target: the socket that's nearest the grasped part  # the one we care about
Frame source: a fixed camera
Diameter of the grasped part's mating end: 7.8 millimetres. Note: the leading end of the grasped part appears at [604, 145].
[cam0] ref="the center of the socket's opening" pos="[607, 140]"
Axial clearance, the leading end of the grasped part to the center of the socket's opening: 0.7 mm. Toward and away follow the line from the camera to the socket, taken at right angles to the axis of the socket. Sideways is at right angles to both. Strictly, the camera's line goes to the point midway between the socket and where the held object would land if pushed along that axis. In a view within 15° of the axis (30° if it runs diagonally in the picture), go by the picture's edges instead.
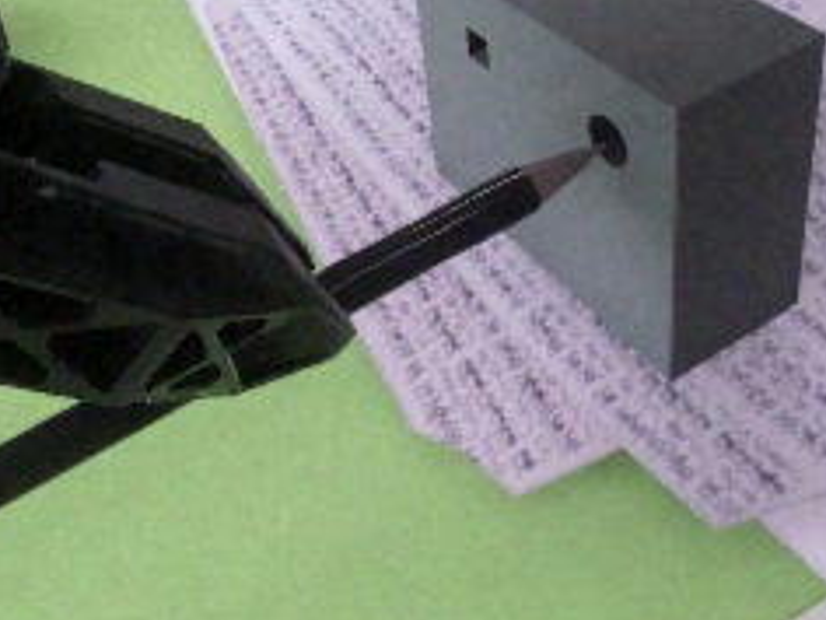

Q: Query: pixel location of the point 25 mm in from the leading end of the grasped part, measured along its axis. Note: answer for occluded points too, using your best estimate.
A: [478, 214]

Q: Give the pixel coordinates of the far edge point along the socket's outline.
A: [594, 147]

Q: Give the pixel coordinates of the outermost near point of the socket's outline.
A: [621, 133]

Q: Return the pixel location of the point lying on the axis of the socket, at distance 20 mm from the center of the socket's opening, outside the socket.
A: [508, 192]

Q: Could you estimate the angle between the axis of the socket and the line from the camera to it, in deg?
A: 59

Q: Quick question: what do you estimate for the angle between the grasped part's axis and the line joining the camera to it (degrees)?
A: 62

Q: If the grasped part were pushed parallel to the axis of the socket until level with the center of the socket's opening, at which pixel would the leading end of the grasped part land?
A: [608, 143]

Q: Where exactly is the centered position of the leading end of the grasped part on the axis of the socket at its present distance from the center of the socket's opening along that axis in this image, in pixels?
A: [604, 142]

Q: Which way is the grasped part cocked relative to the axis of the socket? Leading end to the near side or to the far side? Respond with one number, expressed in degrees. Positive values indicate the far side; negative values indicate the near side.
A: -3

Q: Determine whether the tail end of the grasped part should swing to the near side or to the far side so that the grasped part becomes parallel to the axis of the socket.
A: Near side

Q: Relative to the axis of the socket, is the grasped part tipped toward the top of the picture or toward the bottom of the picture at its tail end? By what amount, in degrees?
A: 1 deg down

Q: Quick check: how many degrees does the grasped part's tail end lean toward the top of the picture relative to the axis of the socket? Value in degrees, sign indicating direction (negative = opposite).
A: -1
